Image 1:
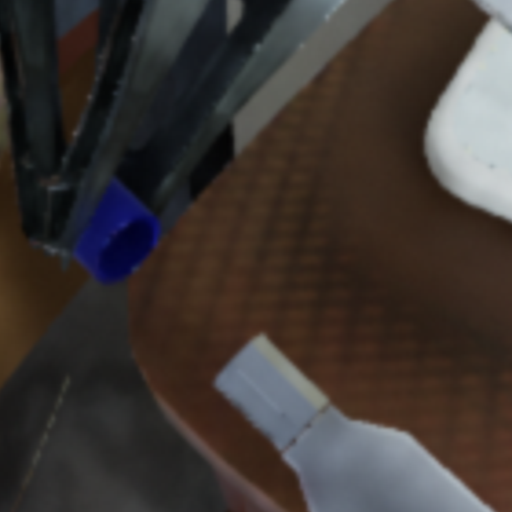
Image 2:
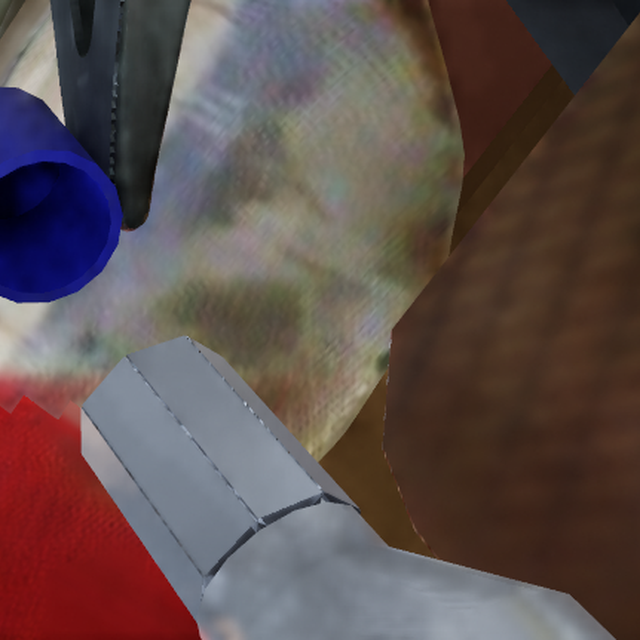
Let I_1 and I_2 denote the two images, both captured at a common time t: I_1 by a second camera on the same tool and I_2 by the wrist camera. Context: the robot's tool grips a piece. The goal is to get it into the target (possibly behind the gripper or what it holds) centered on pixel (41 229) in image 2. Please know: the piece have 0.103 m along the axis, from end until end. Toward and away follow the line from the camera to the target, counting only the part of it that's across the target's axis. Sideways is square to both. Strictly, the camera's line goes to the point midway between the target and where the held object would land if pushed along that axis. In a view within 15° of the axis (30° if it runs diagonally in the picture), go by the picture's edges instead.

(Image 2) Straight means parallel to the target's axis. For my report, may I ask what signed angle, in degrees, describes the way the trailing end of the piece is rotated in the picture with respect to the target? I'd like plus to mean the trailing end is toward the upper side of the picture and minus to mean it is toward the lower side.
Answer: -8°

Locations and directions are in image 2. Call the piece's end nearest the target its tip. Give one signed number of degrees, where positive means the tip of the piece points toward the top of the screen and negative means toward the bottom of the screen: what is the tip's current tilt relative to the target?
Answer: 8

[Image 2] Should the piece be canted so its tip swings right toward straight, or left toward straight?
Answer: Right
